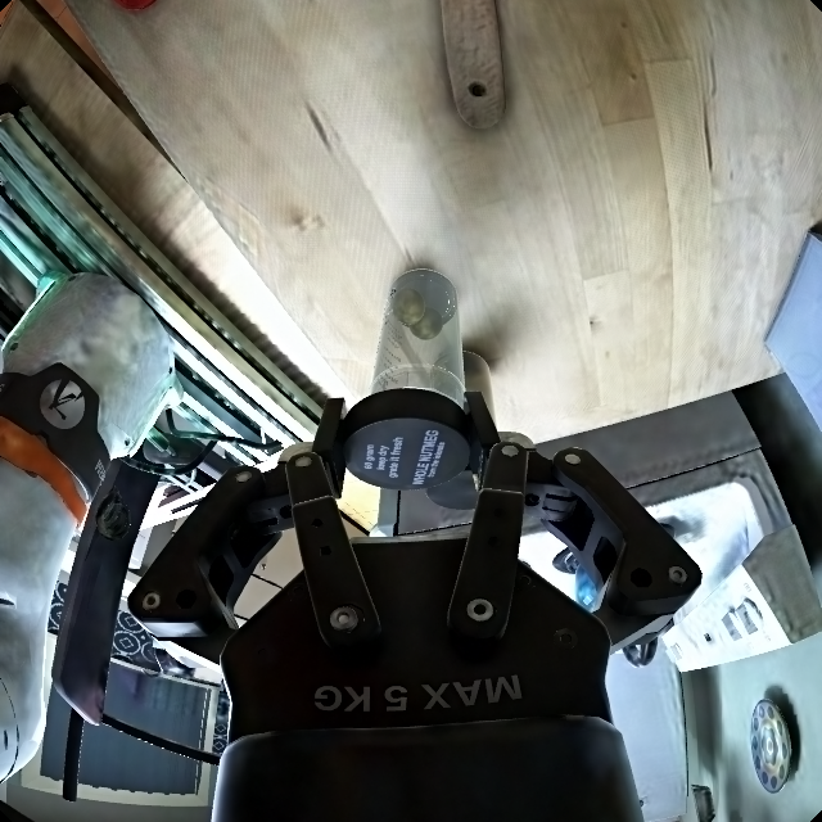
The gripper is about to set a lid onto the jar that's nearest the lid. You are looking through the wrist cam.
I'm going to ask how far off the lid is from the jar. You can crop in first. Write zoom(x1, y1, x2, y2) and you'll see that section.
zoom(280, 260, 530, 510)
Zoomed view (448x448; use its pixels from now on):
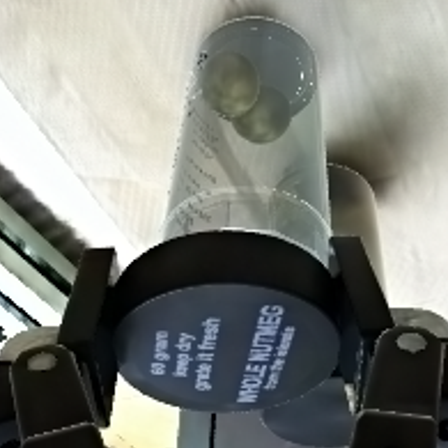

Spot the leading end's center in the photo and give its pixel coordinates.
(225, 307)

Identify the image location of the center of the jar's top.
(245, 289)

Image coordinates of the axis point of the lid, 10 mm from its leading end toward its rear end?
(226, 344)

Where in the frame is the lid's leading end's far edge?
(223, 368)

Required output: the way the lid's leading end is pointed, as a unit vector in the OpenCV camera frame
[-0.03, -0.76, 0.65]

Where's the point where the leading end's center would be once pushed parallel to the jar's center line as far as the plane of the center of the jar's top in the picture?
(228, 253)

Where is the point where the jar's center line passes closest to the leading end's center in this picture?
(243, 342)

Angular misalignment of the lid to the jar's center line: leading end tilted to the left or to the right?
left

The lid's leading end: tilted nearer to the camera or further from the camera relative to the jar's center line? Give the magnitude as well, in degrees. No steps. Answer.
1° nearer

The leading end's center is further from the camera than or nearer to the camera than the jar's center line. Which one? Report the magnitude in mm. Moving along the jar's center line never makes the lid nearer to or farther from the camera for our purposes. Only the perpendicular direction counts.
13.2 mm nearer

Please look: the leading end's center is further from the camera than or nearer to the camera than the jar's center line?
nearer

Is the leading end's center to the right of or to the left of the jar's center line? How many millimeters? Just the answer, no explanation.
4.5 mm left

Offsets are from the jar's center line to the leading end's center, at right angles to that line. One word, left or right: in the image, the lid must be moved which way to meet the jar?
right
